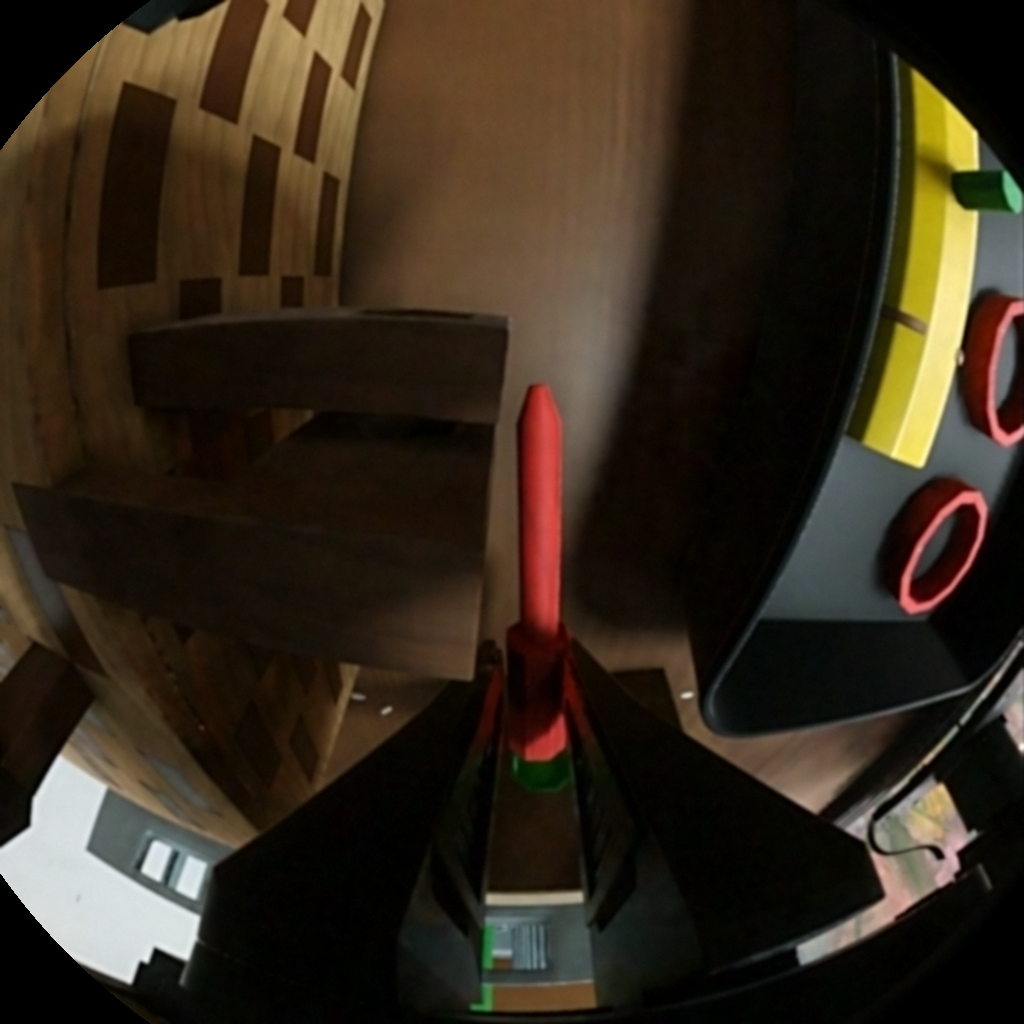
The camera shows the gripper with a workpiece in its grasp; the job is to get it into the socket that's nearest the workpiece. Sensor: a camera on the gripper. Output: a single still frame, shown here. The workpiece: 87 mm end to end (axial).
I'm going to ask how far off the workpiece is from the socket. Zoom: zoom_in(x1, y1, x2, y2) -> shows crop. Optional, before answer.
zoom_in(410, 590, 650, 830)
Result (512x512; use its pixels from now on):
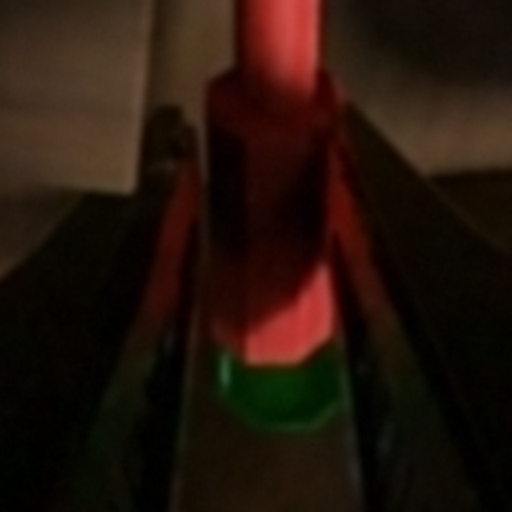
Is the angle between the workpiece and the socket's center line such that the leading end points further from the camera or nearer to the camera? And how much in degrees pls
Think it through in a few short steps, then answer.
If it were straight, the workpiece would be seen about 31° from end-on
It's seen about 41° from end-on
Its back end leans 41 - 31 = 10° further from the camera, so its leading end points nearer to the camera
=> 10° nearer
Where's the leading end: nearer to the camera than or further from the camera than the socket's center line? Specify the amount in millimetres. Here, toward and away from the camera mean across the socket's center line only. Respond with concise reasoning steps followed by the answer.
Leading end at (270,323), socket at (284,371)
Gap along the axis ≈ 13.3 mm
Pushed straight in, it lands at (269,372)
Its miss has a component of 1.5 px nearer to the camera
Scale that way ≈ 6.27 px/mm
Offset = 1.5 / 6.27 = 0.2 mm
=> 0.2 mm nearer
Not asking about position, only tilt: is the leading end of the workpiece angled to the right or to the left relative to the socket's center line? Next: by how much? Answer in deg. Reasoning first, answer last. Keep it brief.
Leading end at (270,323)
30 mm back along its center line: (273,137)
If it were straight, that would be at (273,170)
The difference has a component of 1.6 px to the left
At about 9.83 px/mm, that's 1.6 / 9.83 = 0.2 mm
Its back end leans asin(0.2 / 30) = 0° that way
=> 0°
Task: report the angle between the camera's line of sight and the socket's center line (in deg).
28
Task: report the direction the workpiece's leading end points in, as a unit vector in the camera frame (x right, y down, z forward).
[0.02, 0.95, 0.32]
